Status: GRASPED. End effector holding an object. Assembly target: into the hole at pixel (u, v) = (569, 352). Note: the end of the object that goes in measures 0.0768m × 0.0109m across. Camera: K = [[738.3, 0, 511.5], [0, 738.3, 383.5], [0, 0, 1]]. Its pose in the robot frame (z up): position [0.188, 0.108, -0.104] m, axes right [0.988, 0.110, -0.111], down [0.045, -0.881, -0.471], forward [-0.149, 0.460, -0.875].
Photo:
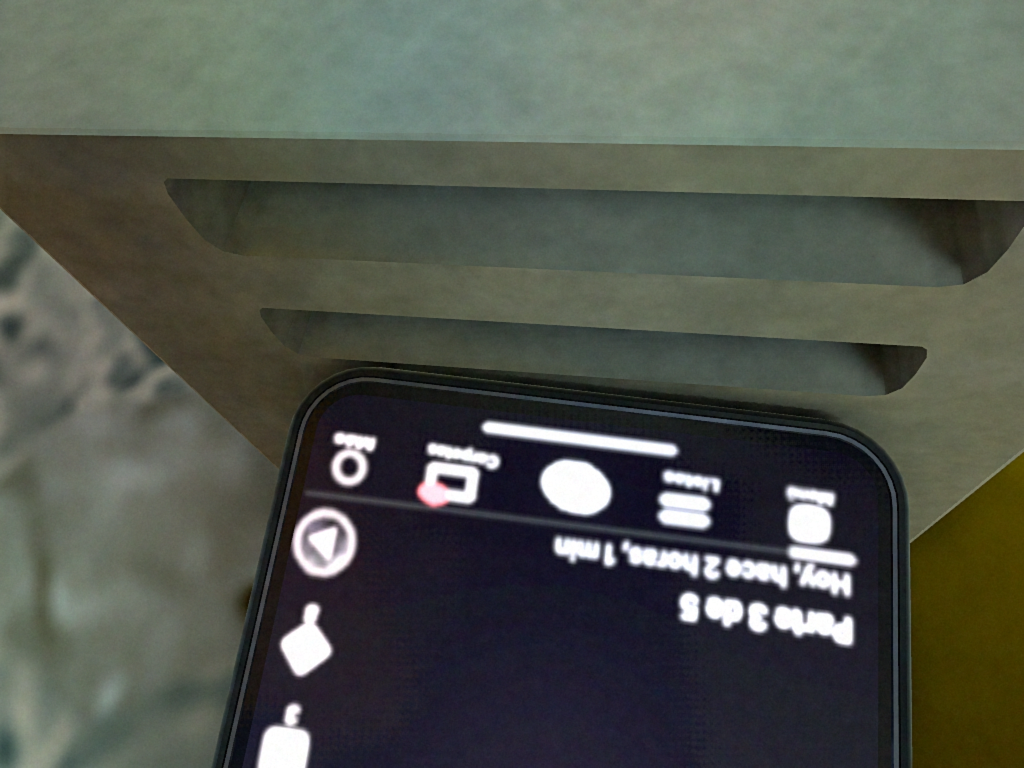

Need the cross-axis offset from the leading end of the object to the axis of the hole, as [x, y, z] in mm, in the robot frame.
[-3.0, 0.1, 9.9]
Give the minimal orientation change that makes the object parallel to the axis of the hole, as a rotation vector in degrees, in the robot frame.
[-11, 0, 1]
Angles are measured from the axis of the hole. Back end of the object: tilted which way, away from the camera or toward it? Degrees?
Away from the camera, 11.1°
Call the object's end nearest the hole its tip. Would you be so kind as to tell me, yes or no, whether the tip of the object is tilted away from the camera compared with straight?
No
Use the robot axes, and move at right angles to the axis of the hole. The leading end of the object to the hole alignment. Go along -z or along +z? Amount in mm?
9.9 mm +z
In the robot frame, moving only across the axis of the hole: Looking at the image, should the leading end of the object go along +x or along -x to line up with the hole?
-x
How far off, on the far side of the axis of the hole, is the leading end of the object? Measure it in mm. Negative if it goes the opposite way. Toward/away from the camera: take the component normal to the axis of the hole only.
9.6
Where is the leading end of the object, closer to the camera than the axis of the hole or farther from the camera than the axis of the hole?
Farther
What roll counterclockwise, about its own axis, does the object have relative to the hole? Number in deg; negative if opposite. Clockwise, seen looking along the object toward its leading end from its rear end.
-5.1
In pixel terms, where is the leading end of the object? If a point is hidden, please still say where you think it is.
(594, 397)
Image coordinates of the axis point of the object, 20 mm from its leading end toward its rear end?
(577, 552)
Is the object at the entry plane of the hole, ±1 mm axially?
Yes
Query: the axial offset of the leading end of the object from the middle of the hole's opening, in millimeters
0.9
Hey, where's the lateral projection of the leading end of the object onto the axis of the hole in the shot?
(568, 358)
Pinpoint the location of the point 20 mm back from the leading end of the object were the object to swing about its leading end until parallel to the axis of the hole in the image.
(578, 546)
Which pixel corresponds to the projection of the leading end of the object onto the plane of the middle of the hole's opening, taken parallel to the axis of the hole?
(595, 391)
